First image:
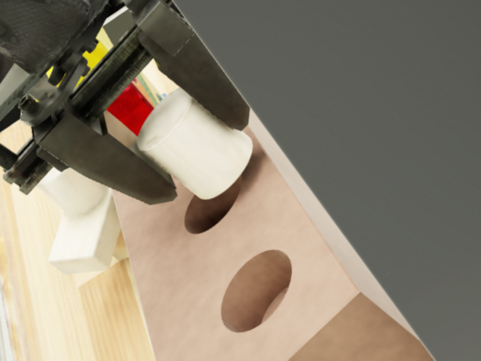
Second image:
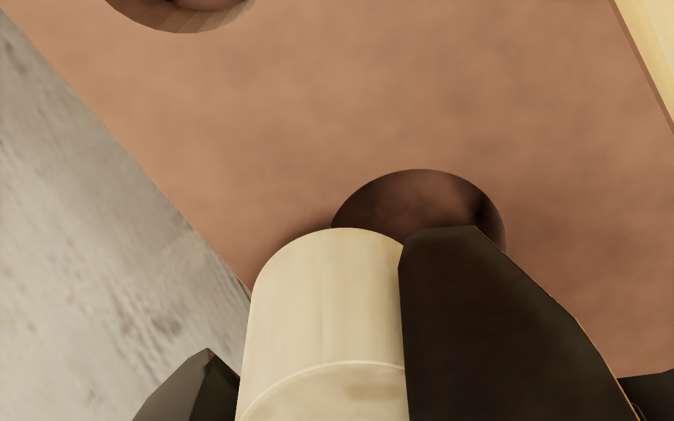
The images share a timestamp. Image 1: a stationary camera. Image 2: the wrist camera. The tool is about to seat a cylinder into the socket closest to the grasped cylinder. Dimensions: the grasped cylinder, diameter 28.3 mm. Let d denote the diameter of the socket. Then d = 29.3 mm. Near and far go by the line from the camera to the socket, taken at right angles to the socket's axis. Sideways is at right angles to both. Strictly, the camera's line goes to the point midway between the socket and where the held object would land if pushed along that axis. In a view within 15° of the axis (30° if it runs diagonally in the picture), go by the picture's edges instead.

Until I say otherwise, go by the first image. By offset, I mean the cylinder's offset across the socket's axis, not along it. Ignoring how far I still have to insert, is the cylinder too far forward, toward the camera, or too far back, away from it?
It's too far forward.

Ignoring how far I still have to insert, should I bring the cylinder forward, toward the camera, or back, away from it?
I should bring it back.

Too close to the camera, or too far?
Too close.

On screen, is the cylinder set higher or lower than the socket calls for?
higher

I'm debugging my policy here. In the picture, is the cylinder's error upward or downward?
Upward

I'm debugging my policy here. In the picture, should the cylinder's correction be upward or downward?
Downward

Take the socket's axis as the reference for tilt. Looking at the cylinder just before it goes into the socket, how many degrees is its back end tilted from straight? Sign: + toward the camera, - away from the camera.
-2°

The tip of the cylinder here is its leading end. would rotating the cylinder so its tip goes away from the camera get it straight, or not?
yes
